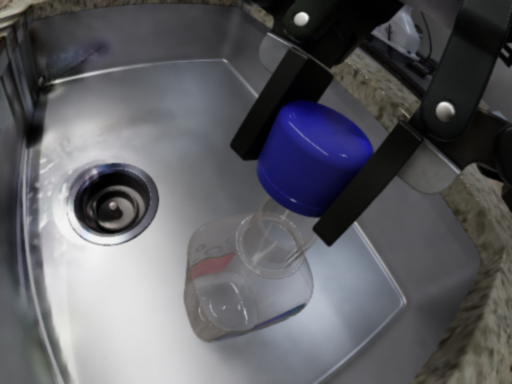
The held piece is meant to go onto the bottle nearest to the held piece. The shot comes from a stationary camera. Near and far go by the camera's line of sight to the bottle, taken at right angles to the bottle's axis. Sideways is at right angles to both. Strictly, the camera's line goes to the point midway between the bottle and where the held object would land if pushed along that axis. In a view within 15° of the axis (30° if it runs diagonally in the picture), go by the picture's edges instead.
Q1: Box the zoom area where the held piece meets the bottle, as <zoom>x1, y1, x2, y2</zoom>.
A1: <zoom>200, 90, 410, 300</zoom>
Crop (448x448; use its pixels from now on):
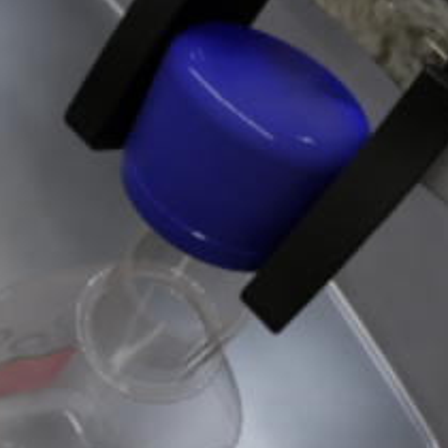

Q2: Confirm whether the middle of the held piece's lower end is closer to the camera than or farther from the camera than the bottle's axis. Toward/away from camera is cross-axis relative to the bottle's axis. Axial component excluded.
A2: Farther

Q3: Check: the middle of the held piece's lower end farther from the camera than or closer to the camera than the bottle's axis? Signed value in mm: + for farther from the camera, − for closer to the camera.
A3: 3.3

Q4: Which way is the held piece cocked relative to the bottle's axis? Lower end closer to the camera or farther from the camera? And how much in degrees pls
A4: Closer, 6°

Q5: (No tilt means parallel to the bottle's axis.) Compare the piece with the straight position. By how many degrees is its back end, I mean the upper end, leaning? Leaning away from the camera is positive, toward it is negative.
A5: +6°
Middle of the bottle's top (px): (191, 275)
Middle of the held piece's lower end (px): (215, 191)
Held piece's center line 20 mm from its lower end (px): (276, 88)
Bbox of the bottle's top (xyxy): [121, 215, 256, 343]
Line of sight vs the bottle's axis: 39°
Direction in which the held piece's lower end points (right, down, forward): [-0.30, 0.65, 0.69]
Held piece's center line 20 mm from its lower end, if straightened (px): (275, 96)
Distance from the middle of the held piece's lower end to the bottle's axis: 5.7 mm
